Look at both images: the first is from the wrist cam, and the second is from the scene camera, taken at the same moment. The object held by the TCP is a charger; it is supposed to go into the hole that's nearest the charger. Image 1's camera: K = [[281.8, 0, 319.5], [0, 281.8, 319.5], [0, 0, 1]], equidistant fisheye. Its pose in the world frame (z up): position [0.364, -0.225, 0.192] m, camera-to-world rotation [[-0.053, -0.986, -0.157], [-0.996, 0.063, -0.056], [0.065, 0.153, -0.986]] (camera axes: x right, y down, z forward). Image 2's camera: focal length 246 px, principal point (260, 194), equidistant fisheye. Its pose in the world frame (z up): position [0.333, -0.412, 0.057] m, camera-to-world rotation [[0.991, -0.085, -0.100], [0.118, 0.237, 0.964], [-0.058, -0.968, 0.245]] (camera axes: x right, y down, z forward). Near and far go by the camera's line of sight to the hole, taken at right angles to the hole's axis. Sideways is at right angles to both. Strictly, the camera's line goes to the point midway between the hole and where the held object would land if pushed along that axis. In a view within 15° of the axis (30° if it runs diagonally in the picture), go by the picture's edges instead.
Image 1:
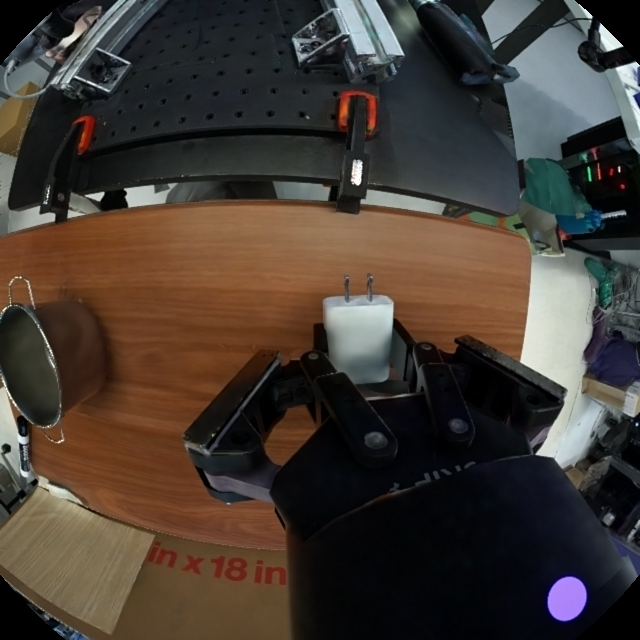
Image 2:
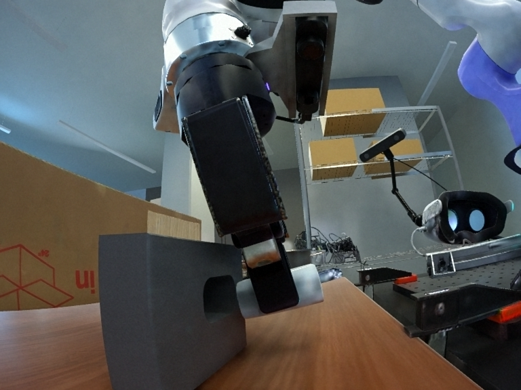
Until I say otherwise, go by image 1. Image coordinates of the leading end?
(357, 374)

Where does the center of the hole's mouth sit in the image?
(394, 386)

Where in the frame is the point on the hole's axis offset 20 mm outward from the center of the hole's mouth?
(400, 356)

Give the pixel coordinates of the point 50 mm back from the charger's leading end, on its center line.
(357, 295)

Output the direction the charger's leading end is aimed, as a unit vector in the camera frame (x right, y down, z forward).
[0.04, 0.94, 0.33]

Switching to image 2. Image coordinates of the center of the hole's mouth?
(221, 297)

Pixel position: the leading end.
(244, 298)

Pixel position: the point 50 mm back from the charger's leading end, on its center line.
(321, 280)

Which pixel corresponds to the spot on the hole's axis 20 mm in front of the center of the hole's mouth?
(255, 297)

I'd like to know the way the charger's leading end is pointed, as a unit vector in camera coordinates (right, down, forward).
[-0.97, 0.25, 0.06]

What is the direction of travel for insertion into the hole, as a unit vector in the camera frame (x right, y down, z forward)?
[-0.95, 0.13, 0.27]

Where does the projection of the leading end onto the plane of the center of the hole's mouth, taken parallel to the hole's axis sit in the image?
(238, 298)

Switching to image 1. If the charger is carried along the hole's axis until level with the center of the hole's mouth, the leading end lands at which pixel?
(356, 381)

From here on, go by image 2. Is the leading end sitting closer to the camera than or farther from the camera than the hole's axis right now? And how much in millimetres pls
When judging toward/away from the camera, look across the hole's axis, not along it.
farther, 24.7 mm

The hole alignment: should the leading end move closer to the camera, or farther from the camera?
closer

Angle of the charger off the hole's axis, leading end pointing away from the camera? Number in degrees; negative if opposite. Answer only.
-8
